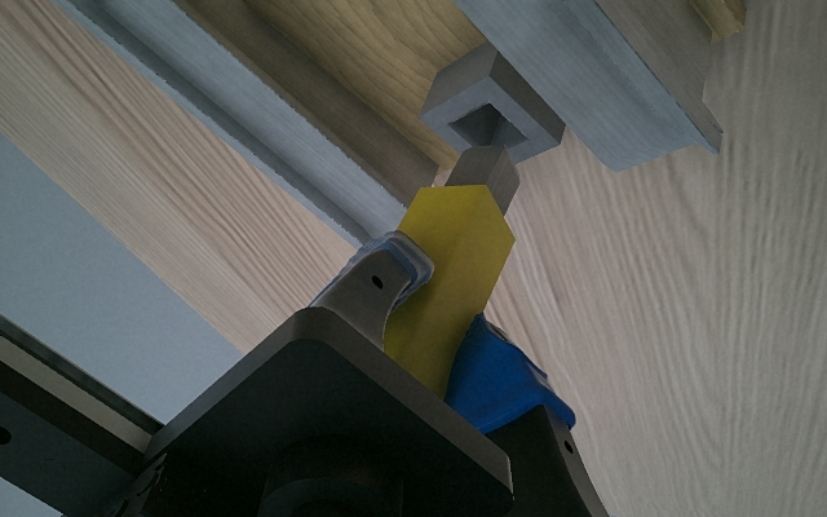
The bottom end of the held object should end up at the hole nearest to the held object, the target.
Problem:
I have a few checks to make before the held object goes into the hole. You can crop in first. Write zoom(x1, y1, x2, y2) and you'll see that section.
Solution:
zoom(340, 10, 670, 340)
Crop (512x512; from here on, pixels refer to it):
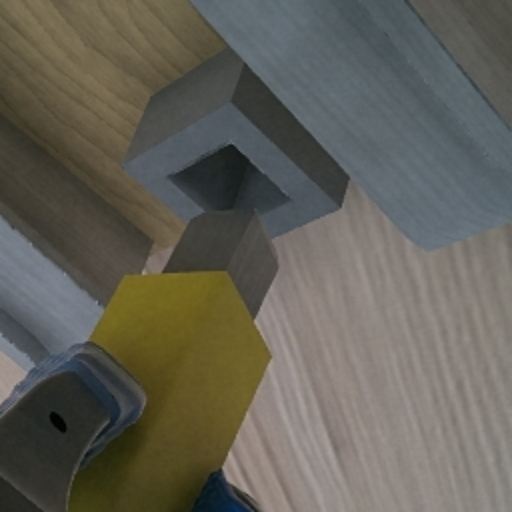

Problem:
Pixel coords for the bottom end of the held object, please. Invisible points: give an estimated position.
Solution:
(241, 231)

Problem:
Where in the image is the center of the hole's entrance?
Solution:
(228, 188)

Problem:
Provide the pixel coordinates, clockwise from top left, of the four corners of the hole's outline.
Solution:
(169, 176), (229, 143), (289, 199), (227, 228)

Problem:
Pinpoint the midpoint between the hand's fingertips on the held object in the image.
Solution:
(125, 444)

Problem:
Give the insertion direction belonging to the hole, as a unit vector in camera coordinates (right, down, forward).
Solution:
[0.31, -0.82, 0.49]

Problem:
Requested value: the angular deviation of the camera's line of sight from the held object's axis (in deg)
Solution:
49°

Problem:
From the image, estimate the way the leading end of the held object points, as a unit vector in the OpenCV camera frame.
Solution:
[0.41, -0.76, 0.51]

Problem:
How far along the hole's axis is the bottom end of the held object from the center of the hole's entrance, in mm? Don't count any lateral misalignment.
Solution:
10.5 mm

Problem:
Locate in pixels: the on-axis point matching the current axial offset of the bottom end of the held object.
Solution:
(212, 233)

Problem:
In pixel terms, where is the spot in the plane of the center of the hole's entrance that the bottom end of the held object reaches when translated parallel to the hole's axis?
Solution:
(256, 184)

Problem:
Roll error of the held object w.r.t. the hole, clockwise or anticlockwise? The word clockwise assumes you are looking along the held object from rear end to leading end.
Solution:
clockwise

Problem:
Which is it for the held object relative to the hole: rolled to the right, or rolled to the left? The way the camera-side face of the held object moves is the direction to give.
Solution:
right

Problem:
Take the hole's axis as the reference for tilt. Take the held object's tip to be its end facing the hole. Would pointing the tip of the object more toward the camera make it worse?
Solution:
No

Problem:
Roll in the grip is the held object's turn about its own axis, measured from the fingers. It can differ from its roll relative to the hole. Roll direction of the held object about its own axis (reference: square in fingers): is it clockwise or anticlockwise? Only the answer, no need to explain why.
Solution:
clockwise

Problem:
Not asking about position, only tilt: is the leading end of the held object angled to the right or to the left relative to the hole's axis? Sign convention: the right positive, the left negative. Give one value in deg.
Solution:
+7

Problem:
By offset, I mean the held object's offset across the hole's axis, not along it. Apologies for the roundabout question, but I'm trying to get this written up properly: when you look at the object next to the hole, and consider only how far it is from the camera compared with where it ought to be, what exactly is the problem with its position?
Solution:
It's too close to the camera

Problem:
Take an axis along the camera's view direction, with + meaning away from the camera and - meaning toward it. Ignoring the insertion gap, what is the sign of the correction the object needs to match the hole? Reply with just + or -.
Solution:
+
